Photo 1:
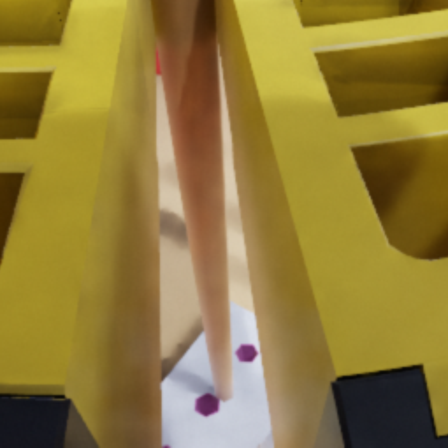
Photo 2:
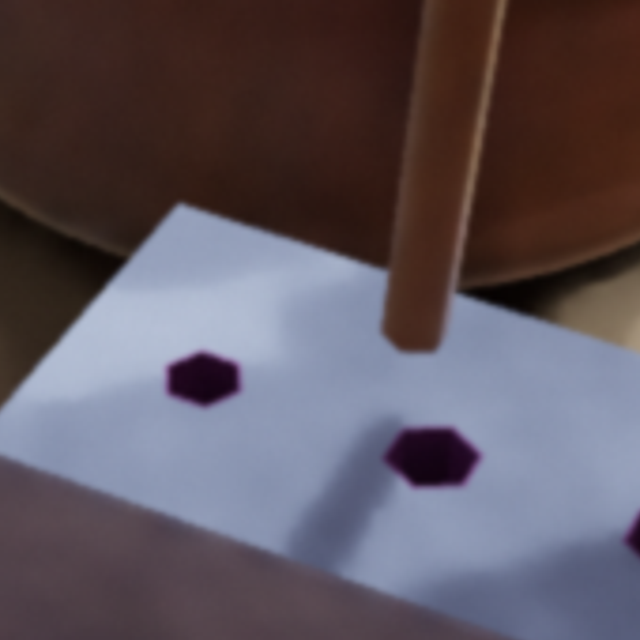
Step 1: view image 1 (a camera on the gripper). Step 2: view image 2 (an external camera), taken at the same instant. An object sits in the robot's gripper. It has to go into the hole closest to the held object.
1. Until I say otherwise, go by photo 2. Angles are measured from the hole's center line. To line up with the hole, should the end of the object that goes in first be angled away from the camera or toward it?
away
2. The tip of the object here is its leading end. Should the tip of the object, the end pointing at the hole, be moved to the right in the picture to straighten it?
Yes
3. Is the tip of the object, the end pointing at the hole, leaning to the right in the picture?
No
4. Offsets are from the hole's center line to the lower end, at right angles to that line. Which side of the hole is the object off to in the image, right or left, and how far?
Left, 1.9 mm
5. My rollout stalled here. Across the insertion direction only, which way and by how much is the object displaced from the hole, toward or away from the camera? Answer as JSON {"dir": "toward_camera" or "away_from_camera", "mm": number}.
{"dir": "away_from_camera", "mm": 4.5}
